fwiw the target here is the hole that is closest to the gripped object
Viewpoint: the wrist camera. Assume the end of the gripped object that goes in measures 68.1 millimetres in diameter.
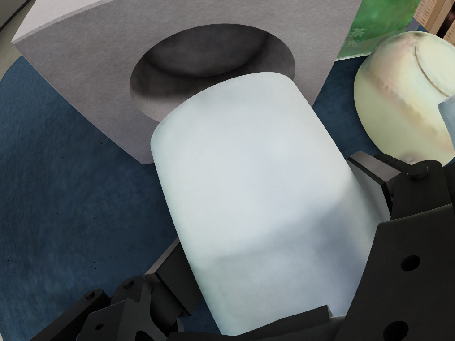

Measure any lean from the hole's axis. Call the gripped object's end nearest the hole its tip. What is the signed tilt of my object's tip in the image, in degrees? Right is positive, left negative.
-14°
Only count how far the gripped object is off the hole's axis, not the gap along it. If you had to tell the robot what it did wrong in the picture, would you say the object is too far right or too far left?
I'd say it's too far right.
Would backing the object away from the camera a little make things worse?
Yes
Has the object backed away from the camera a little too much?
Yes
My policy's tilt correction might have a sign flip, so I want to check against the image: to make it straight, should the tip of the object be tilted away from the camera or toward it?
The tip should be tilted away from the camera.
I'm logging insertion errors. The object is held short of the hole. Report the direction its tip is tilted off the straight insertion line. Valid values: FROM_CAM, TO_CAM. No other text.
TO_CAM
